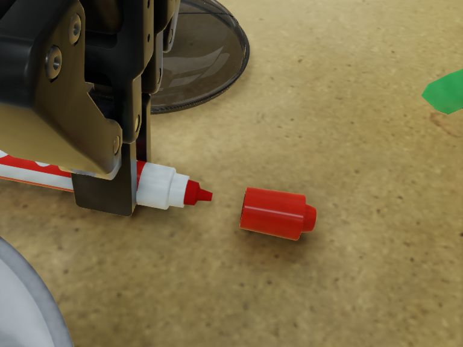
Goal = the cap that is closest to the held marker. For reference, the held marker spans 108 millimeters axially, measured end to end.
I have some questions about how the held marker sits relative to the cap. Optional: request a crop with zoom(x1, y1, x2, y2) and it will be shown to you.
zoom(130, 120, 290, 280)
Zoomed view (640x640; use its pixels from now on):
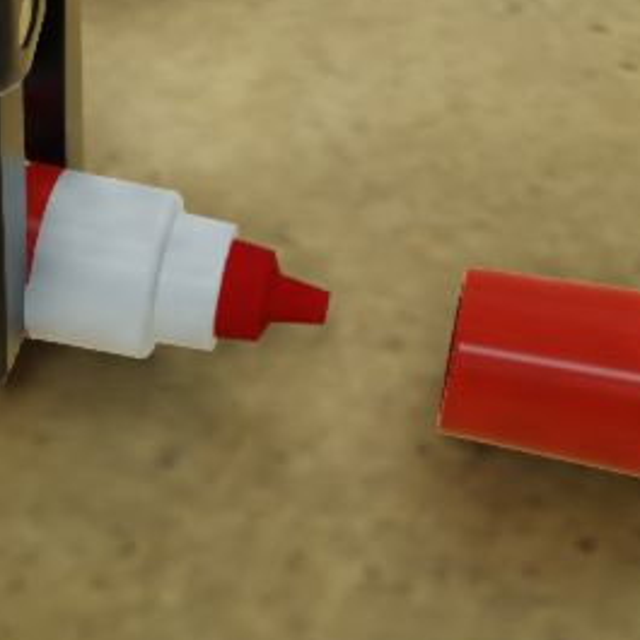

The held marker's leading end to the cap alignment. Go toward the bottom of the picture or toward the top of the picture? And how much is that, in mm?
Down, 1.7 mm

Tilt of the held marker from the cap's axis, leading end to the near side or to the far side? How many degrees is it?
Far side, 0.6°
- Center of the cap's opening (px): (451, 348)
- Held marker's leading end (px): (327, 308)
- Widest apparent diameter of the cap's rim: 137 px
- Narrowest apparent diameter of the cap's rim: 4 px
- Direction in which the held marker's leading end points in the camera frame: [0.98, 0.19, 0.00]
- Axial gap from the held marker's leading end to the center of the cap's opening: 12.5 mm
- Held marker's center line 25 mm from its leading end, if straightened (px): (70, 262)
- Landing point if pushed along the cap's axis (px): (455, 331)
